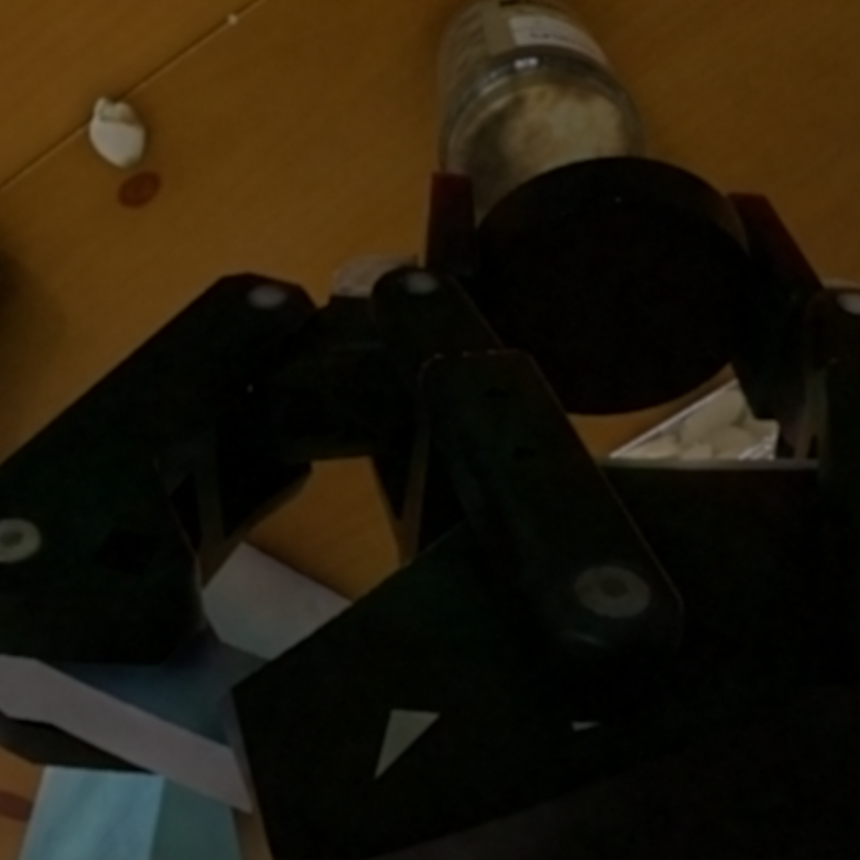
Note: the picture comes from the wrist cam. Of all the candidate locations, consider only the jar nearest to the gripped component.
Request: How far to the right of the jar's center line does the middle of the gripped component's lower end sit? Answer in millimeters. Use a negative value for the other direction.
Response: 4
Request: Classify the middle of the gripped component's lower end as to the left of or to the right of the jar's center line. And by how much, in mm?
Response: 4 mm right
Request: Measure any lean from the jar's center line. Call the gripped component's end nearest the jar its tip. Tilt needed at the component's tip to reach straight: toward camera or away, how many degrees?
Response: Away, 13°
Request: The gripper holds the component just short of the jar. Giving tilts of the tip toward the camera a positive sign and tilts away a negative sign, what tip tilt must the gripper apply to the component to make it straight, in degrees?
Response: -13°
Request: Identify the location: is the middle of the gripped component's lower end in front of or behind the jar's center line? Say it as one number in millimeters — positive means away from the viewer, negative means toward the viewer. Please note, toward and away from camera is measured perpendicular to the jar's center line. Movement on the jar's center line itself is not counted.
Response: 4
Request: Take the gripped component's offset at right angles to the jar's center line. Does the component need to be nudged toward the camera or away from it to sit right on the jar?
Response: Toward it
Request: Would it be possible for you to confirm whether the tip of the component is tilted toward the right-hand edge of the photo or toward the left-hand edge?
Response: It is tilted toward the right-hand edge.
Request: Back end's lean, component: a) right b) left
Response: b
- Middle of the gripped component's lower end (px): [606, 271]
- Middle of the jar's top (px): [550, 182]
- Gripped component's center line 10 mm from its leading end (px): [613, 317]
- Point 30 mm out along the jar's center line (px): [571, 254]
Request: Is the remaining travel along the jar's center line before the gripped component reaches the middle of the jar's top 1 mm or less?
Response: No
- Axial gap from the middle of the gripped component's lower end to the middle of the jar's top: 31 mm
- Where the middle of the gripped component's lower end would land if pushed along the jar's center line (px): [579, 196]
